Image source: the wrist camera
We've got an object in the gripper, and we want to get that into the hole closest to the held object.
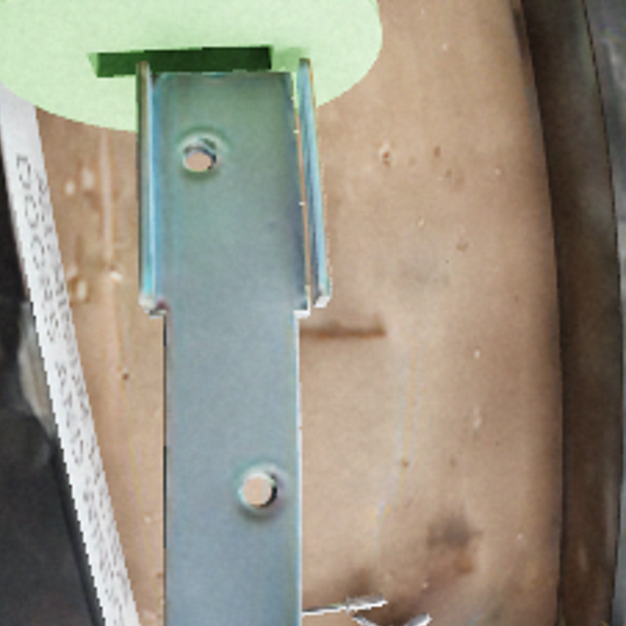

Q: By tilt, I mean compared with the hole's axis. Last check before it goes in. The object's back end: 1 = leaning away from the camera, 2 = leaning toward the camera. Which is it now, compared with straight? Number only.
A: 2

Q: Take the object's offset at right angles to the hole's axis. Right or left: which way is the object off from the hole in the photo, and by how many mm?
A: Right, 9.5 mm

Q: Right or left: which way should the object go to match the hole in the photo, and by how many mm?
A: Left, 9.5 mm

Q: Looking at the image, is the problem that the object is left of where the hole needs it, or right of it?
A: It's right of it.
